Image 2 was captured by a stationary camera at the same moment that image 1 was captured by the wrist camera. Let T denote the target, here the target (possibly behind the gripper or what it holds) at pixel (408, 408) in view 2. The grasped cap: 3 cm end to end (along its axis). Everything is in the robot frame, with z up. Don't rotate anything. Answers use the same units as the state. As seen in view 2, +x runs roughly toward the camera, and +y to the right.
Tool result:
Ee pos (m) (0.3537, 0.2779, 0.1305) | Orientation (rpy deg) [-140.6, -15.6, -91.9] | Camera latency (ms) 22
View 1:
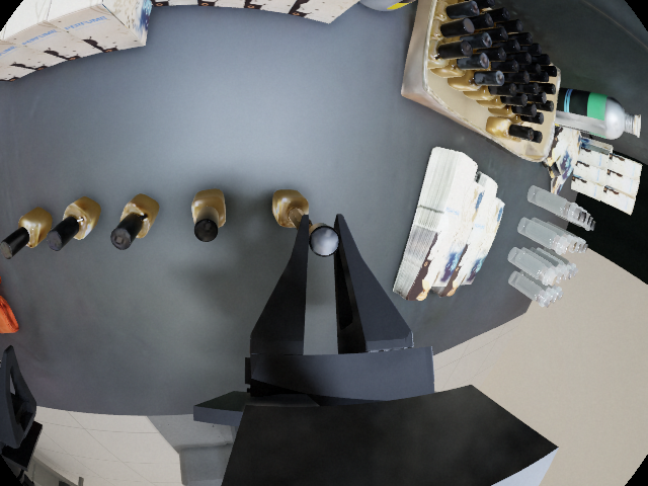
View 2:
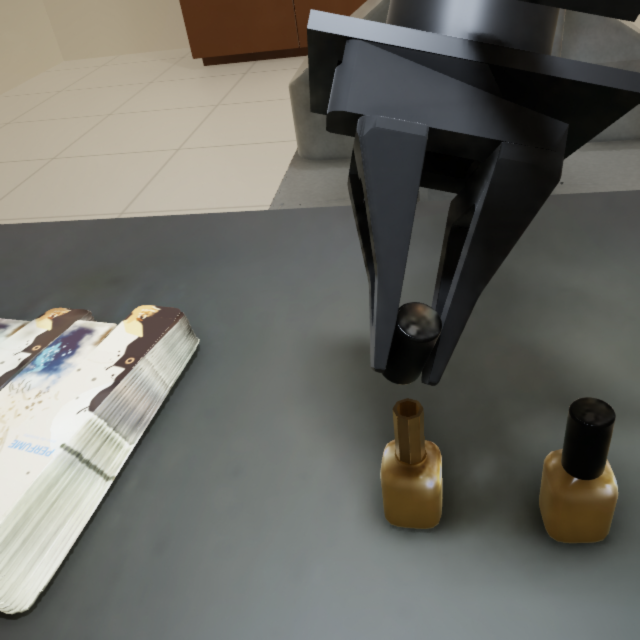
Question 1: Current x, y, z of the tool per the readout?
(0.3537, 0.2779, 0.1305)

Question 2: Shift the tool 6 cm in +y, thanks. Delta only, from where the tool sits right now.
(0.0000, 0.0600, 0.0000)

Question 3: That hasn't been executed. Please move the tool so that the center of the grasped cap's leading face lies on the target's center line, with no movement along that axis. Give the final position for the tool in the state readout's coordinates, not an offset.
(0.3497, 0.2801, 0.1305)
